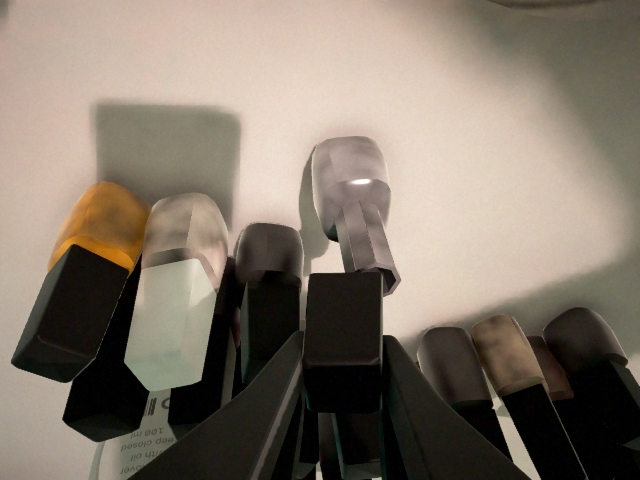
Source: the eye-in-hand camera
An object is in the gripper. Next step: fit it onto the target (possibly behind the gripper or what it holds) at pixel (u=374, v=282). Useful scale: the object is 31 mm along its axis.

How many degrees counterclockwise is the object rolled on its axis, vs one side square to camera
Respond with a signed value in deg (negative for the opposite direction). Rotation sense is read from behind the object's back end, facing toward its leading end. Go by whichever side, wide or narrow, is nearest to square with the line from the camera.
5
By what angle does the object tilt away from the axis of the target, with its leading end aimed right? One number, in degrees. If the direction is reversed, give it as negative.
7
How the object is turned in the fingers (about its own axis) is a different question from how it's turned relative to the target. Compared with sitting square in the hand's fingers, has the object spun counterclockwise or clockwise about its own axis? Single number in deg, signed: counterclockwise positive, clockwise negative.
5
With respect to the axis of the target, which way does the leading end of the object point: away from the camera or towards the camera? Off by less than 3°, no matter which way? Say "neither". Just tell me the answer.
away
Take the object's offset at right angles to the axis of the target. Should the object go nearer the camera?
Yes
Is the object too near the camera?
No
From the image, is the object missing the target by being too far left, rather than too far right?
Yes
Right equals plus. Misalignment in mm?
-8.6 mm
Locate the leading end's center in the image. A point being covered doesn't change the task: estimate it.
(346, 302)
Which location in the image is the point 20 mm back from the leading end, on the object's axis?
(344, 353)
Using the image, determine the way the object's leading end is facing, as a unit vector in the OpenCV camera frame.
[0.08, -0.47, 0.88]
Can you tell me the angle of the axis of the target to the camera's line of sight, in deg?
48
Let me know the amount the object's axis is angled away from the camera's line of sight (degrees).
36
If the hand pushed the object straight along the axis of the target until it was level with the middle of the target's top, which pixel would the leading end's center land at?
(344, 291)
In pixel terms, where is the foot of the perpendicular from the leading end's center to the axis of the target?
(377, 293)
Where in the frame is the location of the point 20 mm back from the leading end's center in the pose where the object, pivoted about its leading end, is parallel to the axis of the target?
(358, 365)
